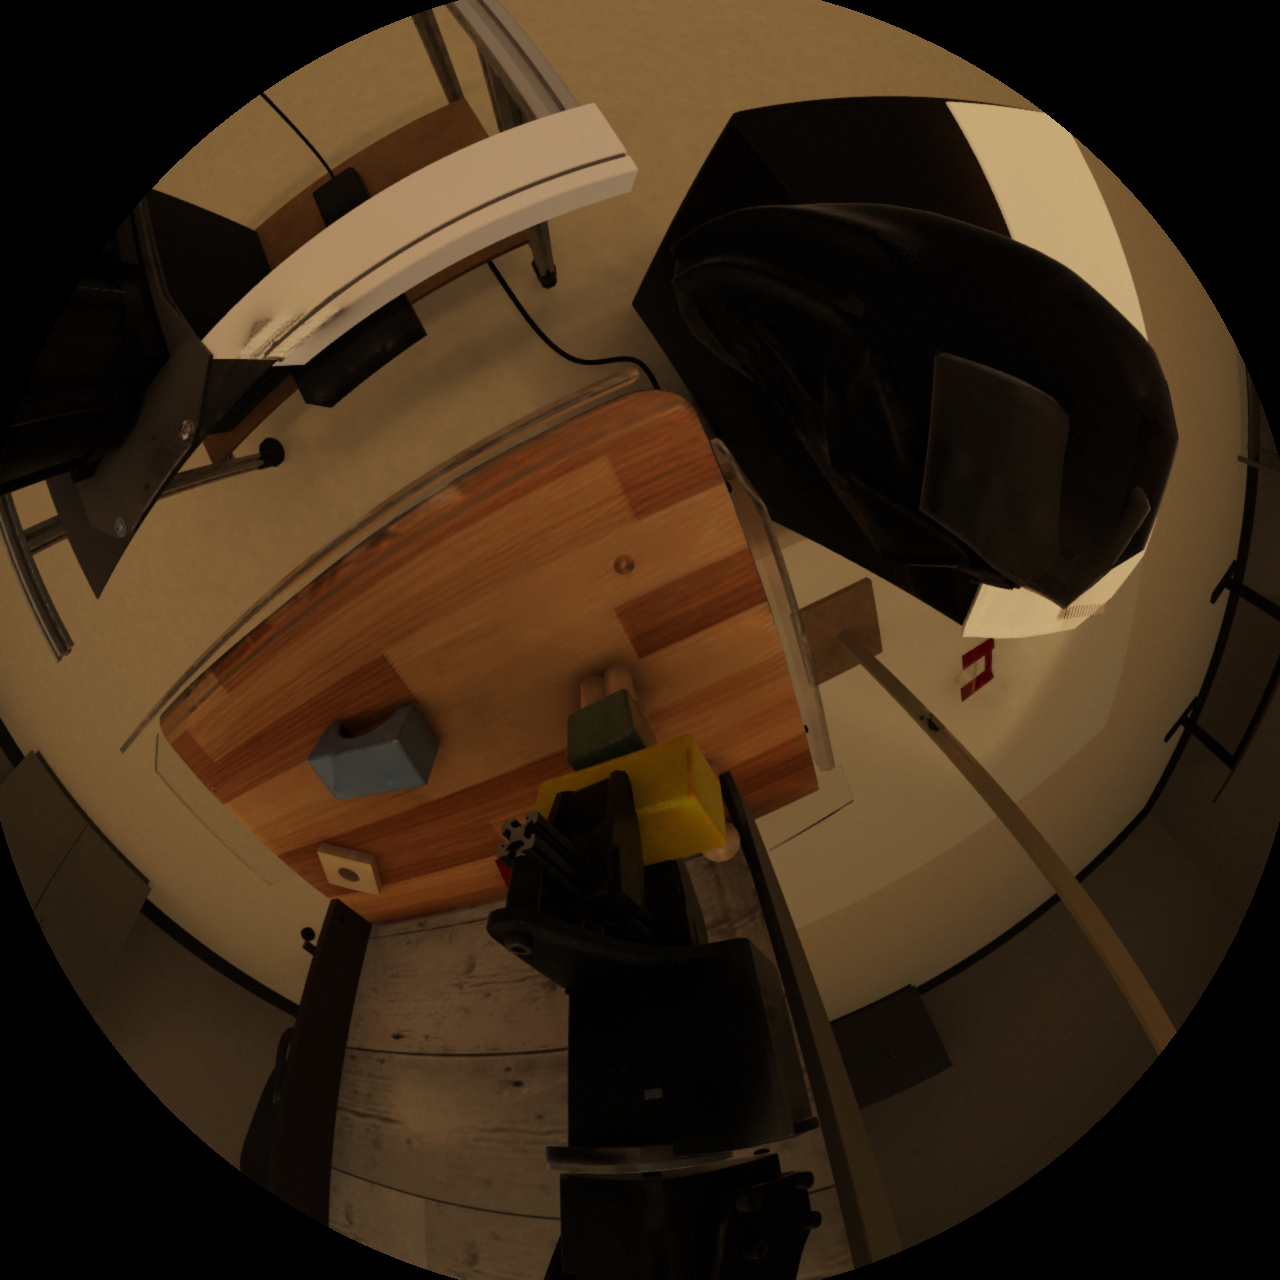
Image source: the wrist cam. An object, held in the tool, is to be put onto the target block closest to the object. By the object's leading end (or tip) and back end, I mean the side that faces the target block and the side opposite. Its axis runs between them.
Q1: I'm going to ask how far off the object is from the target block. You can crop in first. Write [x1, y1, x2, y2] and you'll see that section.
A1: [480, 570, 790, 880]
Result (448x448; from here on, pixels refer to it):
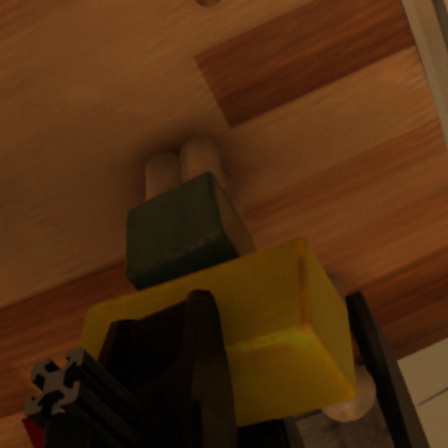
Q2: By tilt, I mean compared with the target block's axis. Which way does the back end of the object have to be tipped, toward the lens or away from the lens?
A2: Toward the lens
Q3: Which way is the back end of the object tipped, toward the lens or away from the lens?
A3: Away from the lens
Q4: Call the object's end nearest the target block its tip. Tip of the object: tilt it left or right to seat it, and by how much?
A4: Left by 10°
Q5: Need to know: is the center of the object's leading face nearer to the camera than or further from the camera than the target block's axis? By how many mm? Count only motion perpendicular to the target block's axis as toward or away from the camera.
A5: nearer, 0.1 mm
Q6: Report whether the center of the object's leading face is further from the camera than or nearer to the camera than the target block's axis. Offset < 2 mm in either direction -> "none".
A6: none
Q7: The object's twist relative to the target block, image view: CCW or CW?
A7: CCW
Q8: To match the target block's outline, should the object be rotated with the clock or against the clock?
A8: with
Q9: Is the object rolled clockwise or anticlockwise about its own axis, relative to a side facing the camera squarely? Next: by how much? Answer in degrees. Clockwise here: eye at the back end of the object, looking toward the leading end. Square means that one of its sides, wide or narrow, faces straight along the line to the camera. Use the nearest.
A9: anticlockwise, 31°
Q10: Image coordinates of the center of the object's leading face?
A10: (215, 308)
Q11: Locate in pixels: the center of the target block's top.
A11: (198, 290)
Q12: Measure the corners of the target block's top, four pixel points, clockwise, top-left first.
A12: (122, 275), (223, 230), (270, 302), (177, 342)
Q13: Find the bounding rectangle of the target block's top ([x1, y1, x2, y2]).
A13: [122, 230, 270, 342]
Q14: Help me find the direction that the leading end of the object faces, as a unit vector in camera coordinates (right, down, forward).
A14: [0.04, -0.49, 0.87]
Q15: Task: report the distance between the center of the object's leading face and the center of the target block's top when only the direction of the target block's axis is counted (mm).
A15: 7.6 mm
